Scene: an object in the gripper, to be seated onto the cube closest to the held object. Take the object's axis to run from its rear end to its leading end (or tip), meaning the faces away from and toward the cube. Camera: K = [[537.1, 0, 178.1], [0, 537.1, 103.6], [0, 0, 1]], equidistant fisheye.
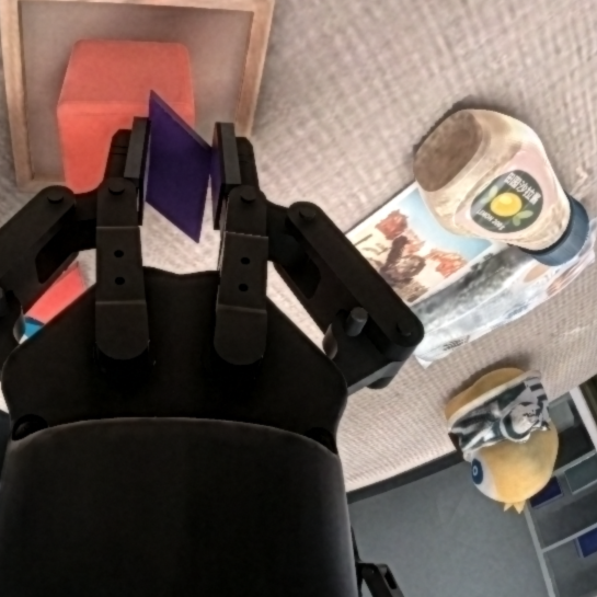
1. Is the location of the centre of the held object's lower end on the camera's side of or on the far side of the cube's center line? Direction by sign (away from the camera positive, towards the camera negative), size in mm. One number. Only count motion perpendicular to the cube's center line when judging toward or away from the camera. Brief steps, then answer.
Leading end at [177, 170], cube at [126, 160]
Gap along the axis ≈ 2.1 mm
Pushed straight on, it lands at [177, 166]
Its miss has a component of 6.4 px away from the camera
Scale that way ≈ 1.89 px/mm
Offset = 6.4 / 1.89 = 3.4 mm
So: 3.4
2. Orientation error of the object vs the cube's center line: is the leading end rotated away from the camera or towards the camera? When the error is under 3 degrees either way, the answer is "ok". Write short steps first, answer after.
If it were straight, the object would be seen about 41° from end-on
It's seen about 41° from end-on
Its rear end leans 41 - 41 = 0°
So: ok
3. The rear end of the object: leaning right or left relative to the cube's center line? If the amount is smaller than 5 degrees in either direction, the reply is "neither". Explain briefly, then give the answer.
Leading end at [177, 170]
10 mm back along its center line: [176, 186]
If it were straight, that would be at [178, 186]
The difference has a component of 1.4 px left
At about 2.55 px/mm, that's 1.4 / 2.55 = 0.5 mm
Its rear end leans asin(0.5 / 10) = 3° that way, so its leading end points right
So: neither
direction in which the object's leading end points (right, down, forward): [0.01, -0.55, 0.83]
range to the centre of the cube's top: 21.8 cm
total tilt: 3 degrees
